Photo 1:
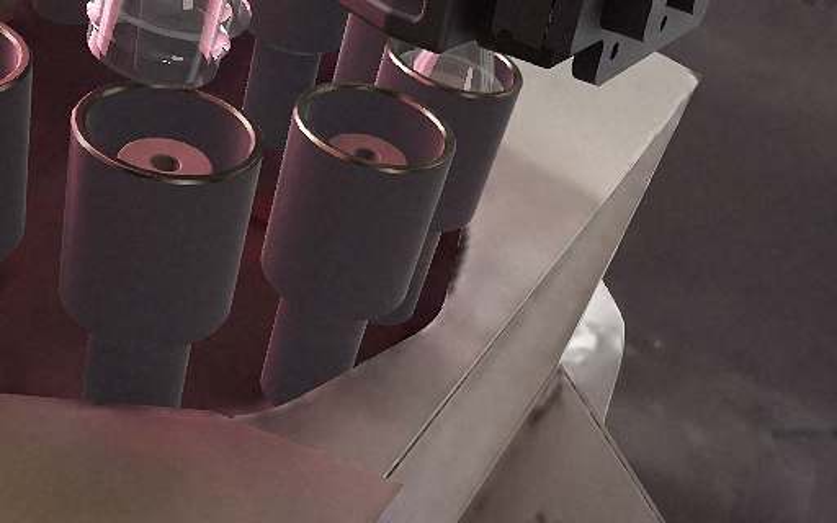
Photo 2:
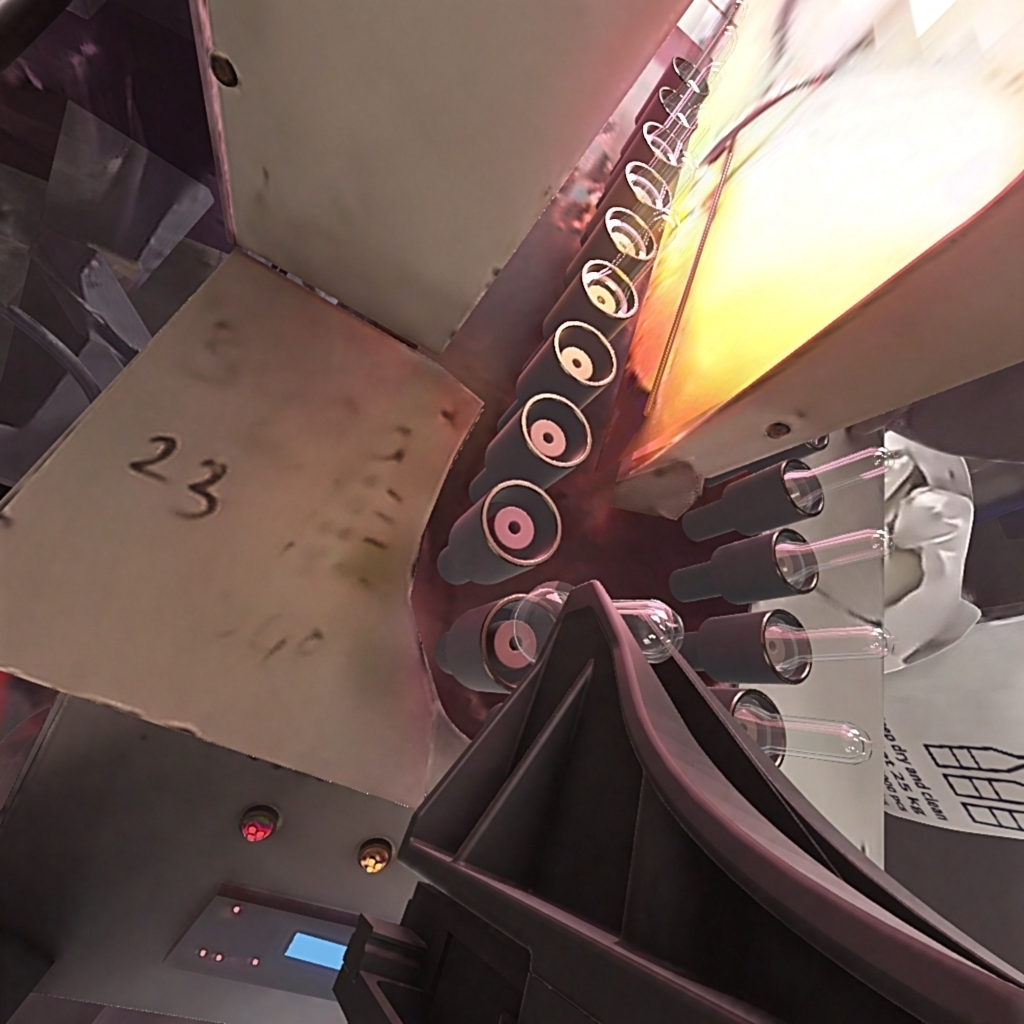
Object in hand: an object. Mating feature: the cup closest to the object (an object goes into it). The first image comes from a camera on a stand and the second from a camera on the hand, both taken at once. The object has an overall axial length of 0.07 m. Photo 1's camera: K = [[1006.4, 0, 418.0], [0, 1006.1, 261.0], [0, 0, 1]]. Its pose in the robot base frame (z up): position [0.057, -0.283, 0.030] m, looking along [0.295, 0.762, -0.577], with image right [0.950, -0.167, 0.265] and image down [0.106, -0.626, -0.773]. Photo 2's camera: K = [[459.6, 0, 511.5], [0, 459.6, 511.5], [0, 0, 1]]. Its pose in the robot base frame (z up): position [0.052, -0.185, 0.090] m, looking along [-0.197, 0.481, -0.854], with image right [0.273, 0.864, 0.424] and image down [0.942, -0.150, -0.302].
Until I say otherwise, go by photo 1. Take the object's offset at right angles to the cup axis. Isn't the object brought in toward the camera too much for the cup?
Yes
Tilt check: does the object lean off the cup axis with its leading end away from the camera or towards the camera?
Away
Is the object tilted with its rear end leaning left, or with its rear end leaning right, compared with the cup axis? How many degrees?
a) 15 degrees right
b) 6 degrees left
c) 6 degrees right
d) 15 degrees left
c
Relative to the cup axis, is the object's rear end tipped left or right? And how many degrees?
Right, 6 degrees
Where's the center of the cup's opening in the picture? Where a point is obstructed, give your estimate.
(171, 126)
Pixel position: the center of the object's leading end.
(153, 52)
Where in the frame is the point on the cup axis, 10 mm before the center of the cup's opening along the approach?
(177, 84)
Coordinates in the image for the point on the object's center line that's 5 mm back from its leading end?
(159, 30)
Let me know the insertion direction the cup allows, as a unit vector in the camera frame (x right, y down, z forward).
[-0.27, 0.77, 0.58]
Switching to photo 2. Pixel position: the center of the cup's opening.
(525, 642)
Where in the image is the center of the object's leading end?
(539, 626)
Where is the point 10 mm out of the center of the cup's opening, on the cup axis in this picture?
(537, 641)
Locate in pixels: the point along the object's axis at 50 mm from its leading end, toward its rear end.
(625, 629)
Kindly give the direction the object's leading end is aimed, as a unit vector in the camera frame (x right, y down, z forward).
[-0.42, 0.20, 0.89]
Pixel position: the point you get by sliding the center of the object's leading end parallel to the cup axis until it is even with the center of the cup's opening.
(520, 630)
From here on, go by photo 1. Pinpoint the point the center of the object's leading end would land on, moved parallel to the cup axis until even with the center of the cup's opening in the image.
(144, 124)
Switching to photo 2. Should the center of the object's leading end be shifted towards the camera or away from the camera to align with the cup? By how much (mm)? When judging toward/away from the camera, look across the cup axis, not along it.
Away, 1 mm
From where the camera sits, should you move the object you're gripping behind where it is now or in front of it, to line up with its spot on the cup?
Behind
